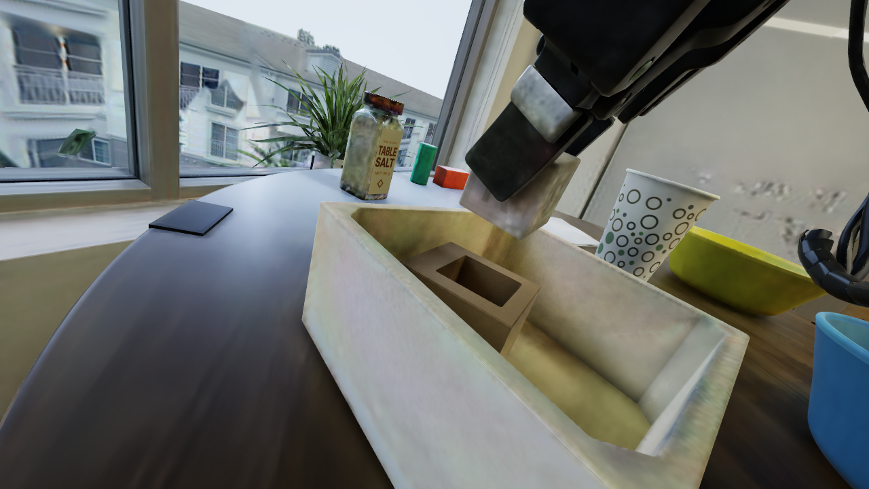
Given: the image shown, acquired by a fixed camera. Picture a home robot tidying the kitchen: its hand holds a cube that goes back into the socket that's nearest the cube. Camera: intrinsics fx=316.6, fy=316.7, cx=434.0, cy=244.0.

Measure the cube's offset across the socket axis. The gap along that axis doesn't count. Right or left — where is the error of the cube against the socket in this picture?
Left

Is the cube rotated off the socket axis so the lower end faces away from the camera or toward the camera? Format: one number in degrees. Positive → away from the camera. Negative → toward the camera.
+9

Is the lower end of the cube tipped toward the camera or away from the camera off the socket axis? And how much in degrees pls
away, 9°

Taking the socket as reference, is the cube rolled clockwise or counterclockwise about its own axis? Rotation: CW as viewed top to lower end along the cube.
clockwise

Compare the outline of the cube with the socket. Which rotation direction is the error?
Clockwise
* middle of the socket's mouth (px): (481, 277)
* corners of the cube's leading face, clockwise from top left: (457, 204), (490, 193), (547, 224), (521, 242)
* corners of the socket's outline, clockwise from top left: (434, 270), (465, 254), (522, 284), (501, 307)
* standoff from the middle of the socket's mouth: 30.5 mm
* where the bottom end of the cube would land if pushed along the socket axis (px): (479, 275)
